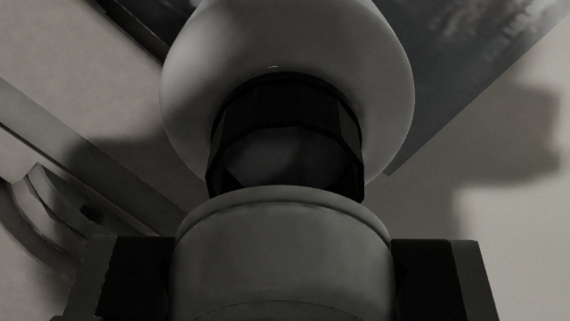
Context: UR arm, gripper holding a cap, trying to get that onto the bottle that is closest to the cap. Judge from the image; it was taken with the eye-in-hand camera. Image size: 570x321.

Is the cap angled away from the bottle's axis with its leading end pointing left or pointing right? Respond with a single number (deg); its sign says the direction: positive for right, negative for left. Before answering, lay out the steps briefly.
Leading end at (283, 249)
10 mm back along its center line: (281, 297)
If it were straight, that would be at (282, 290)
The difference has a component of 0.5 px left
At about 5.68 px/mm, that's 0.5 / 5.68 = 0.1 mm
Its rear end leans asin(0.1 / 10) = 1° that way, so its leading end points right
So: +1
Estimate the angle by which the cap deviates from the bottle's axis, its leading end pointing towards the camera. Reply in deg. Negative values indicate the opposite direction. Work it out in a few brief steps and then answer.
Leading end at (283, 249)
10 mm back along its center line: (281, 297)
If it were straight, that would be at (282, 290)
The difference has a component of 8.2 px farther from the camera
At about 3.76 px/mm, that's 8.2 / 3.76 = 2.2 mm
Its rear end leans asin(2.2 / 10) = 13° that way, so its leading end points closer to the camera
So: +13
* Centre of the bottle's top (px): (285, 187)
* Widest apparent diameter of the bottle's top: 157 px
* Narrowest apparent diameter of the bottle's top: 121 px
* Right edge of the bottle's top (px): (366, 189)
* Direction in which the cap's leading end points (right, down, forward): [0.02, -0.76, 0.65]
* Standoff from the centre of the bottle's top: 18.1 mm
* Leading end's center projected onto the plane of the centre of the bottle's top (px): (284, 188)
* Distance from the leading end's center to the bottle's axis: 0.4 mm
